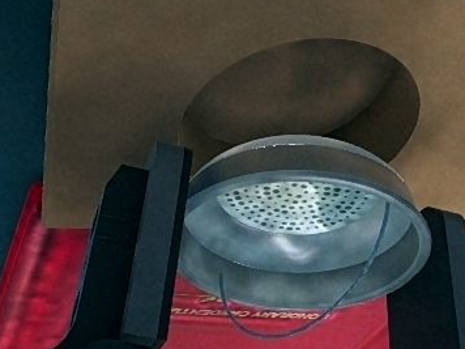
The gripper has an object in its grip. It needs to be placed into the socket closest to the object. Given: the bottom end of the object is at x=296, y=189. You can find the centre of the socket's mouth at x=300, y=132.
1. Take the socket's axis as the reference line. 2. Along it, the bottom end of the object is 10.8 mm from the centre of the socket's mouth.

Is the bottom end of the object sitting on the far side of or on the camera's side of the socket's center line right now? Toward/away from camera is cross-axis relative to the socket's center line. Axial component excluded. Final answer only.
far side
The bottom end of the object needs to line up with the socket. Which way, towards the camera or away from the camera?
towards
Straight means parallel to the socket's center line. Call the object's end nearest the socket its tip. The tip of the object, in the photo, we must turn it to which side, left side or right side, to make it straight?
left
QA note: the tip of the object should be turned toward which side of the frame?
Left
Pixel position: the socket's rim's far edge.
x=317, y=199
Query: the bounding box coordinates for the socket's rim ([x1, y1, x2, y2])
[178, 38, 419, 205]
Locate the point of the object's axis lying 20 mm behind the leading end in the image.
x=296, y=276
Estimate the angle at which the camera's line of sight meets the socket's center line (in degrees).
50
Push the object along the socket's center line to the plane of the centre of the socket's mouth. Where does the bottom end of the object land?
x=286, y=150
